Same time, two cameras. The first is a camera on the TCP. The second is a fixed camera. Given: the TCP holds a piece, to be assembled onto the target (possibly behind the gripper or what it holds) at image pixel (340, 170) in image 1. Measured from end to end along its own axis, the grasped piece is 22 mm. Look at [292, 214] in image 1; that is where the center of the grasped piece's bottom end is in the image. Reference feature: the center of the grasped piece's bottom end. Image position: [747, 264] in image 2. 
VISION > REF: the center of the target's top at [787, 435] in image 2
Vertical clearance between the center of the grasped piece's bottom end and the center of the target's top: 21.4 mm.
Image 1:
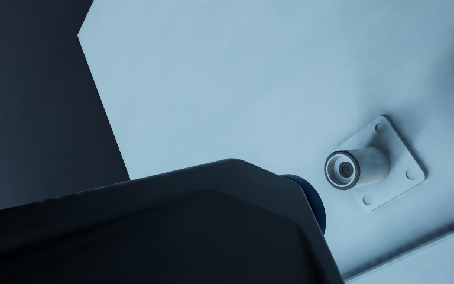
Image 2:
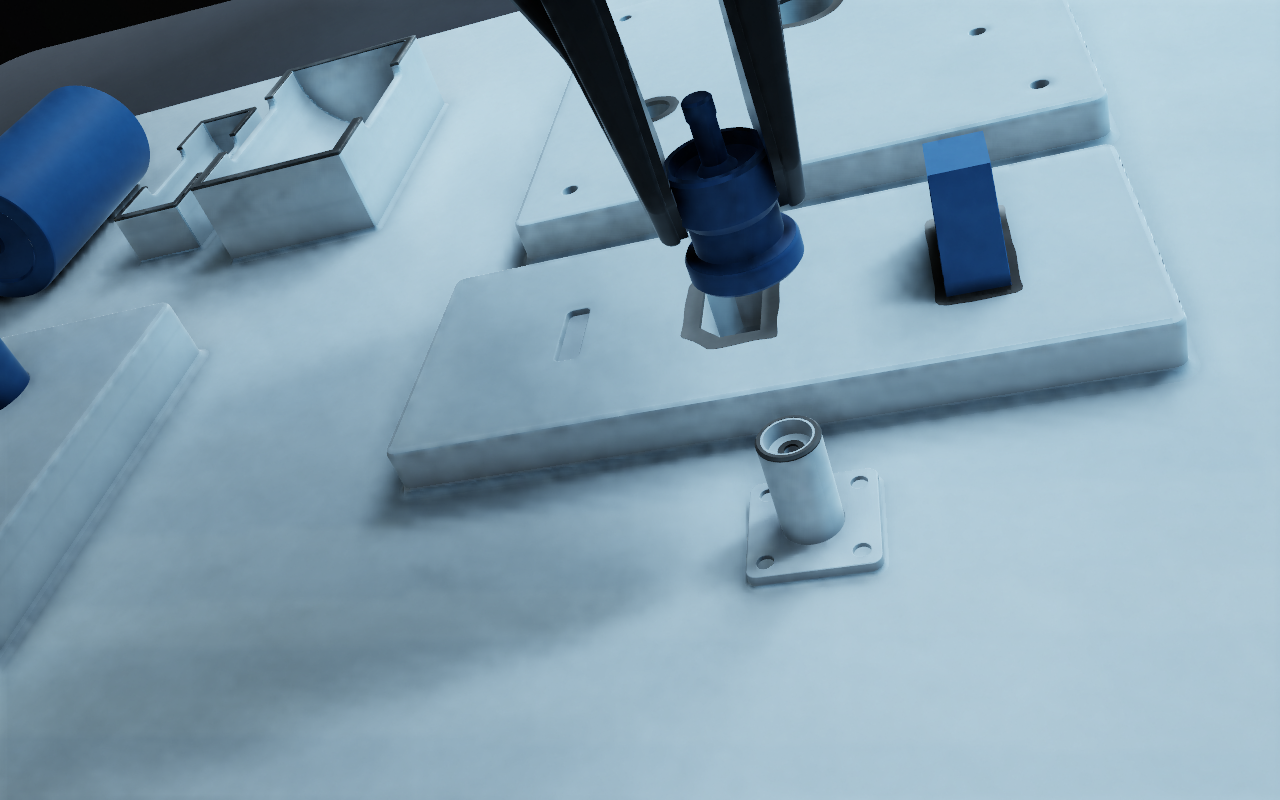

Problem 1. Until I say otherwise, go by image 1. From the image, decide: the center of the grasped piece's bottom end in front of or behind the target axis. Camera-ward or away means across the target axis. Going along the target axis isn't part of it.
In front

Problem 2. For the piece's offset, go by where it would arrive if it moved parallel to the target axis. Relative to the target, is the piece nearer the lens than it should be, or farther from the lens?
Nearer

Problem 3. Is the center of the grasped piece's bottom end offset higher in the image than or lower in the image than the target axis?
Lower

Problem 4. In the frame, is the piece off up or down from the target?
down

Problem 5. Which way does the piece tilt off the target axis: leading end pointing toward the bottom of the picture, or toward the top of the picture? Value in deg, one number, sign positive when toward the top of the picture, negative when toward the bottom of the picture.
-1
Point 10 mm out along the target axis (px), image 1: [313, 175]
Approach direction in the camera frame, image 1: [0.72, -0.04, 0.69]
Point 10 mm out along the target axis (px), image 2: [768, 373]
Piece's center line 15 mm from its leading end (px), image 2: [712, 151]
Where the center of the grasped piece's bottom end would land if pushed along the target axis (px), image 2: [788, 403]
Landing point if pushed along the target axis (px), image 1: [355, 196]

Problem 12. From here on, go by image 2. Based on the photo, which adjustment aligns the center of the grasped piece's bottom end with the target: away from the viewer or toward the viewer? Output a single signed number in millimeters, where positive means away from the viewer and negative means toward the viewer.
-6.1

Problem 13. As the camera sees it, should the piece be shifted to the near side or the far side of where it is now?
the near side
